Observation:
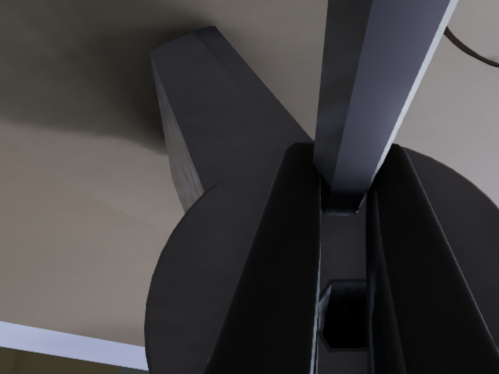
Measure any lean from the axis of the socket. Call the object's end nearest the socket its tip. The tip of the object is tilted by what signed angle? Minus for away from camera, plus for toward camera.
-15.8°

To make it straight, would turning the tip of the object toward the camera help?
Yes

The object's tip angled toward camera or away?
away

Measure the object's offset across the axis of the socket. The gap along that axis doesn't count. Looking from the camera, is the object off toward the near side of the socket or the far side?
Far side

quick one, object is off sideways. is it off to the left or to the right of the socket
to the left
